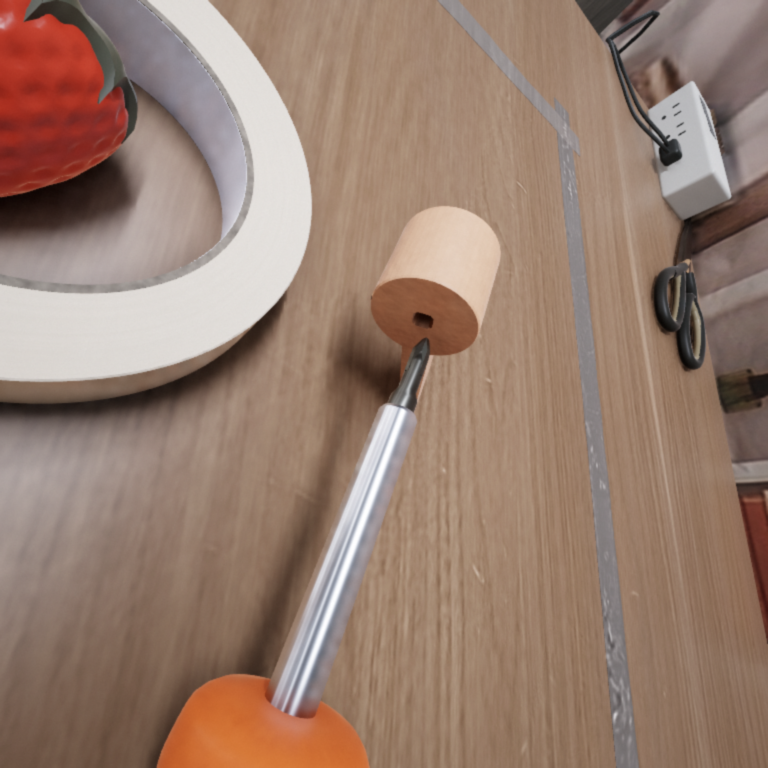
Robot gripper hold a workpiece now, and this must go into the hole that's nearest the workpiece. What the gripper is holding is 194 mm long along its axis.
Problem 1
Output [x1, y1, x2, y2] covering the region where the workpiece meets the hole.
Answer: [330, 240, 540, 450]
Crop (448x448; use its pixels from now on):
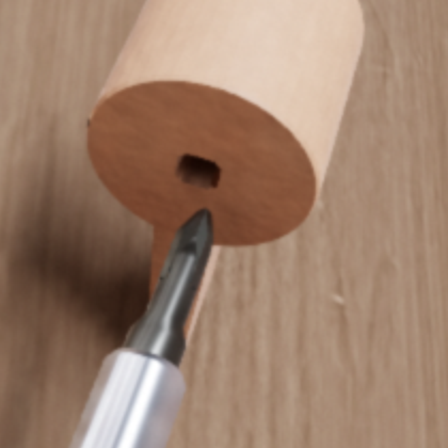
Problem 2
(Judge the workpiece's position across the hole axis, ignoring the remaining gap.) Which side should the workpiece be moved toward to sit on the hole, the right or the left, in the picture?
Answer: left
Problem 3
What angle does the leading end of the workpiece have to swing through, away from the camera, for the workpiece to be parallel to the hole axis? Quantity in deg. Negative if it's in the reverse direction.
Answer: 4
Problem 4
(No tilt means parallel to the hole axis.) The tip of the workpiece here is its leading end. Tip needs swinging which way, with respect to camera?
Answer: Away from the camera.
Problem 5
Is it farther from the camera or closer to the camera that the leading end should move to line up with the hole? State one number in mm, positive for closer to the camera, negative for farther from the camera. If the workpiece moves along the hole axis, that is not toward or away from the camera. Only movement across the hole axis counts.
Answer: -3.1
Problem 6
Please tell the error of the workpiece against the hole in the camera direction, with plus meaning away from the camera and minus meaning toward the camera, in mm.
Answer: -3.1 mm
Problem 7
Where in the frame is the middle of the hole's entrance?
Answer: (197, 172)
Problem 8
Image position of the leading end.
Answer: (205, 211)
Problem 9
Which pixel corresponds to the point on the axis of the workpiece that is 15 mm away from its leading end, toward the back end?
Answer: (160, 331)
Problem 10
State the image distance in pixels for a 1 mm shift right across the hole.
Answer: 8.7
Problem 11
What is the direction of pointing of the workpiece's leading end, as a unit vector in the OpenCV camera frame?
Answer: [0.35, -0.84, 0.41]
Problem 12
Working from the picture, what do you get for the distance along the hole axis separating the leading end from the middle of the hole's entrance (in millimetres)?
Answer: 7.1
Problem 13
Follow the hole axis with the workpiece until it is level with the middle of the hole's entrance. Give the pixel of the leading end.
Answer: (223, 162)
